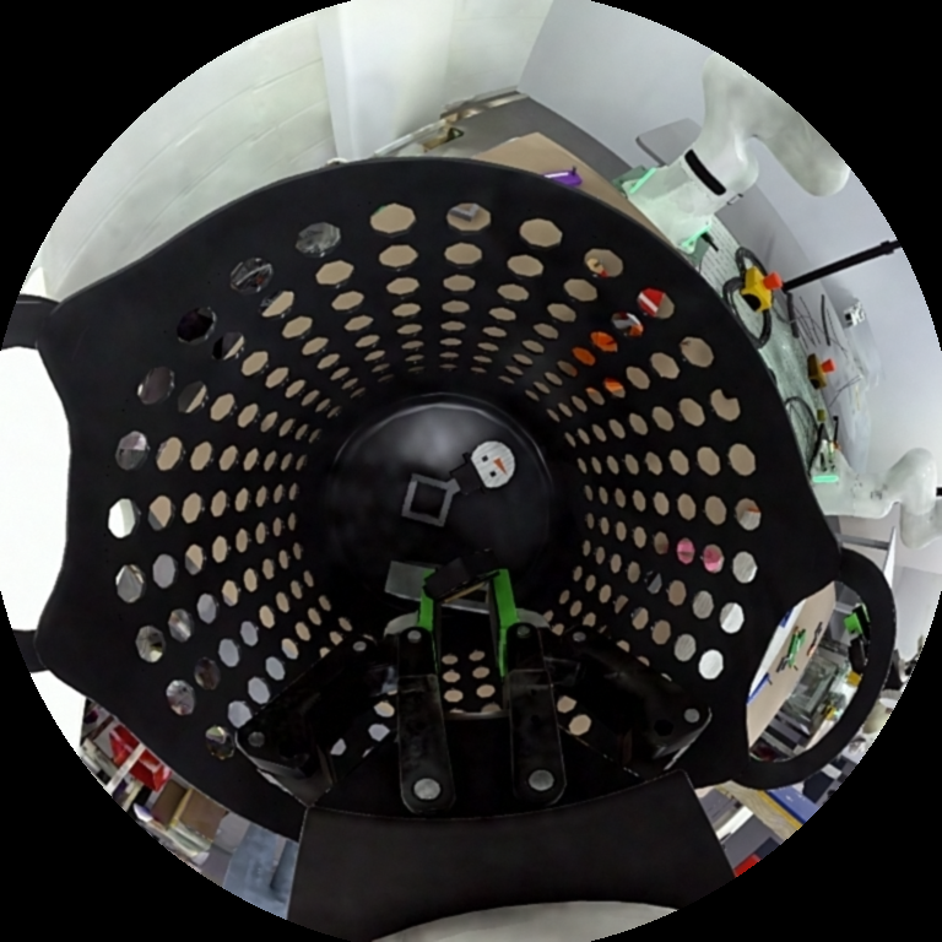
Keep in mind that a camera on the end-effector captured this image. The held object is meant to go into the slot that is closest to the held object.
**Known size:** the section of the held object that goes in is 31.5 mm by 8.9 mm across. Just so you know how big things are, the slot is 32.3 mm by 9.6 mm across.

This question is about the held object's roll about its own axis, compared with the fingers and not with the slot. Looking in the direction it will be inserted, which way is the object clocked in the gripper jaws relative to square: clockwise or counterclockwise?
Counterclockwise

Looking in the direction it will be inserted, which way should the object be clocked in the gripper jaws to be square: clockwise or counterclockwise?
Clockwise

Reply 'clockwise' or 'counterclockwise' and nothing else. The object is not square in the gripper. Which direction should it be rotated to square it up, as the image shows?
clockwise

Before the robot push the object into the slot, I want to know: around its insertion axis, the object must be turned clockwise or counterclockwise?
Clockwise

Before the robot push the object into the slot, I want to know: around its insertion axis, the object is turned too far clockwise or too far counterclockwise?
Too far counterclockwise

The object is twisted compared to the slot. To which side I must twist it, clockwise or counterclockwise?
Clockwise
